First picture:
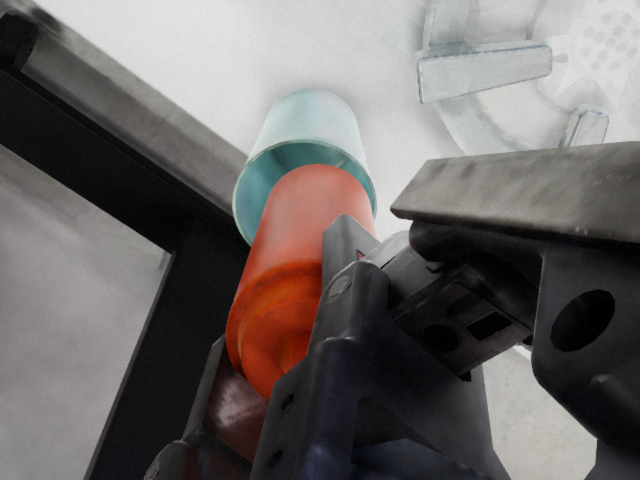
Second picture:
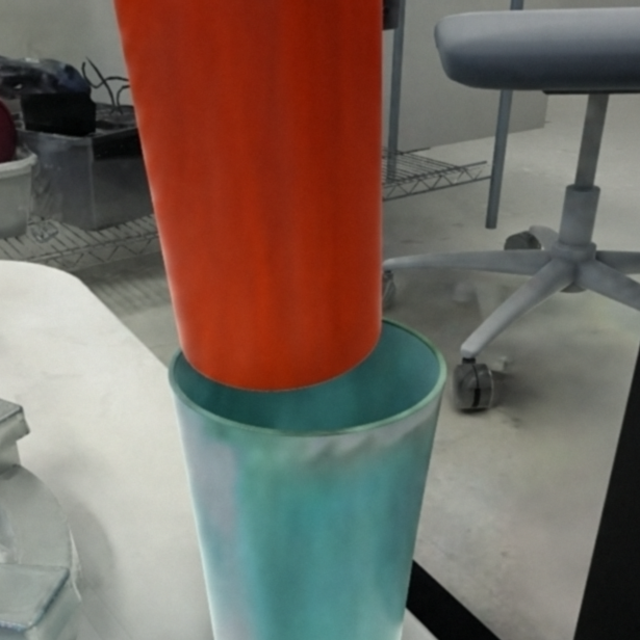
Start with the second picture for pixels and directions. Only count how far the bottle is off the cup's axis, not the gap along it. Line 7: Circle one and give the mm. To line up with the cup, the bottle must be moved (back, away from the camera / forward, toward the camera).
Forward, toward the camera, 1.8 mm

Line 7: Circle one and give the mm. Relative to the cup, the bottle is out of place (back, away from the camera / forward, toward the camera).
Back, away from the camera, 1.8 mm

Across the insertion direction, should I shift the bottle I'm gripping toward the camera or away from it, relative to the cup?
I should shift it toward the camera.

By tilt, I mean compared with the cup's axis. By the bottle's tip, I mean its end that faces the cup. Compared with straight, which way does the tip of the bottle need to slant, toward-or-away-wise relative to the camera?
Toward the camera

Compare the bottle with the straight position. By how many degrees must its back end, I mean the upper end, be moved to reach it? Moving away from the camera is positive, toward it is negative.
+9°

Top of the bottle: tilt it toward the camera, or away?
Away

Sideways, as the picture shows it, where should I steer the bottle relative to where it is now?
Further right

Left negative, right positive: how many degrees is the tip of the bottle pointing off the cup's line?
3°
